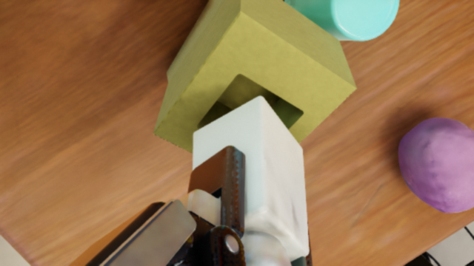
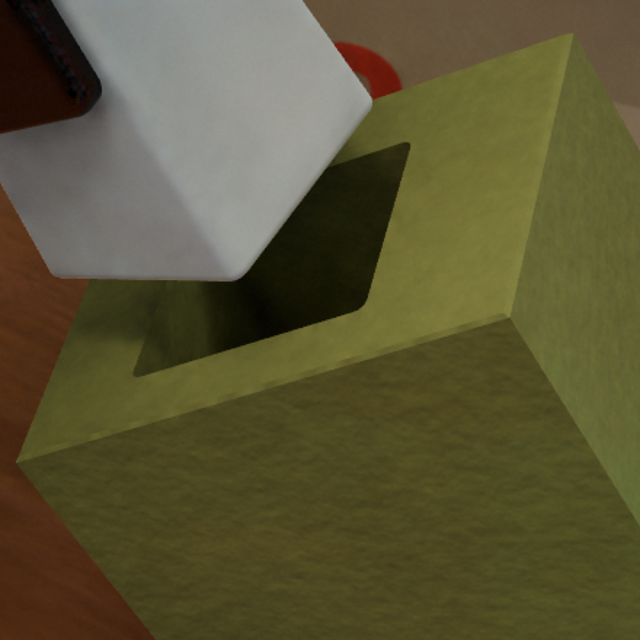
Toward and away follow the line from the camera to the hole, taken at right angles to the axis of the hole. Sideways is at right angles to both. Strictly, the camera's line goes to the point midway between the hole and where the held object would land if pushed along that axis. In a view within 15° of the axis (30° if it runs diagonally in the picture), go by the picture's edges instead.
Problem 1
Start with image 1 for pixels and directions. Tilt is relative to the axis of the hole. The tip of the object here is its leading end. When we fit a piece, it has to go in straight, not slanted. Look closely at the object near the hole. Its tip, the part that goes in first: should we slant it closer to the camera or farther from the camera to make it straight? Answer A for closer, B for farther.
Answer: A
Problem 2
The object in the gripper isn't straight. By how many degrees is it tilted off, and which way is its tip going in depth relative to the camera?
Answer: 2°, tip away from the camera
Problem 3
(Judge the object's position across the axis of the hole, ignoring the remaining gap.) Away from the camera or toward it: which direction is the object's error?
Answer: Away from the camera.
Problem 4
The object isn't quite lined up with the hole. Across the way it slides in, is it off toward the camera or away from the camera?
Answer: away
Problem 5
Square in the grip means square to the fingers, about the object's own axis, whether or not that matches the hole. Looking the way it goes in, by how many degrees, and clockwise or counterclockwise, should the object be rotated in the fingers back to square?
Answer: It should be rotated 9° counterclockwise back to square.
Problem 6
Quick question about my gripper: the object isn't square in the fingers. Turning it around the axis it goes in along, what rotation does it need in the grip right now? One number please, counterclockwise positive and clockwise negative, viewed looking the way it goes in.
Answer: 9°
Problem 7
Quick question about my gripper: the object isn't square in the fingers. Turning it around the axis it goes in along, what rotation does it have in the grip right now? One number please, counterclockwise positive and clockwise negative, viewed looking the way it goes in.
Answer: -9°
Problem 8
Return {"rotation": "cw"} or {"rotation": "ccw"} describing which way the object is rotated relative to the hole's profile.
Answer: {"rotation": "cw"}
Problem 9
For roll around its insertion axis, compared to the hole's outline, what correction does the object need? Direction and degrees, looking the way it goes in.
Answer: Counterclockwise 22°
